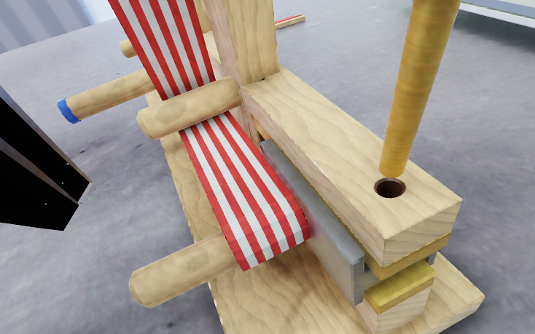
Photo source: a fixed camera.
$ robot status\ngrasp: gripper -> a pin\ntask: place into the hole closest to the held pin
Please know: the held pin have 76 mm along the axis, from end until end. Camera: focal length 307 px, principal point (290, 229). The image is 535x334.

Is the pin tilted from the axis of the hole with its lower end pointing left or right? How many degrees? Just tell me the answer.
left, 6°

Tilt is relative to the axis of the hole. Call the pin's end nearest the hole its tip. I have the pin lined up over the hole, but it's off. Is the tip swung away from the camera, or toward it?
Away from the camera.

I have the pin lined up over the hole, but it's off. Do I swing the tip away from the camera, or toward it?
Toward the camera.
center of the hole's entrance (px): (389, 187)
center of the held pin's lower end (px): (390, 171)
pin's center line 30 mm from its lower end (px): (421, 56)
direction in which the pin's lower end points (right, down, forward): [0.13, 0.42, 0.90]
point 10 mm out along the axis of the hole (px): (392, 155)
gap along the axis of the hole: 5 mm
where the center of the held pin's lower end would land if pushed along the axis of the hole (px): (389, 187)
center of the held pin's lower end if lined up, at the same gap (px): (391, 170)
